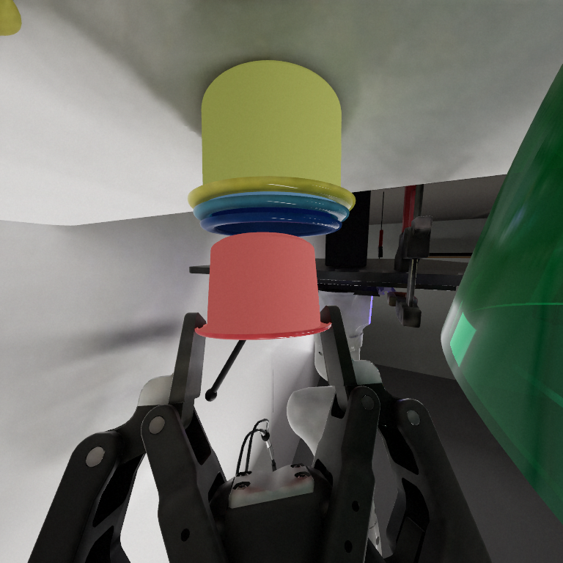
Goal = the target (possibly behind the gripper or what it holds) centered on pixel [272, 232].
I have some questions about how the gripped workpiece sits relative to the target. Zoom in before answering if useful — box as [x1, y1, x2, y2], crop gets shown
[140, 170, 380, 410]
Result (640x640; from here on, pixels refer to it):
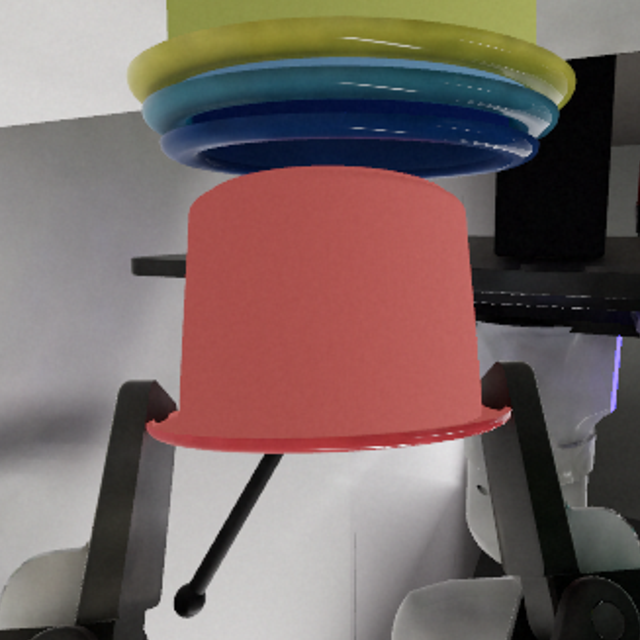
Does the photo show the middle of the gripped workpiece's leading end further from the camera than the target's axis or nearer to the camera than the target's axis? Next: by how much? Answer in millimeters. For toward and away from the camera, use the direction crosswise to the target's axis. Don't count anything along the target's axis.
Hard to tell from this view: somewhere between 5 mm nearer and 9 mm further. A closer look or another angle would help.
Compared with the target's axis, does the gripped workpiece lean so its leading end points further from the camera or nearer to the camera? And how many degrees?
Further, 14 degrees
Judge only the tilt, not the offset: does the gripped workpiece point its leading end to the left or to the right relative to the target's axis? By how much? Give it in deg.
Left, 1 degree
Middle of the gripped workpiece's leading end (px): (330, 209)
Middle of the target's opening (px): (352, 165)
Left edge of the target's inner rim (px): (200, 164)
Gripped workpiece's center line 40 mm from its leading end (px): (334, 402)
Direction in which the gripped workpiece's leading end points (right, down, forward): [-0.03, -0.99, 0.11]
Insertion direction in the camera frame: [0.00, -0.99, -0.14]
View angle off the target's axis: 83 degrees
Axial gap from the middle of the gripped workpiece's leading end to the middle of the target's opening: 9 mm
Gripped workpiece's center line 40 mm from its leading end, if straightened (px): (332, 392)
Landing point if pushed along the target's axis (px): (329, 165)
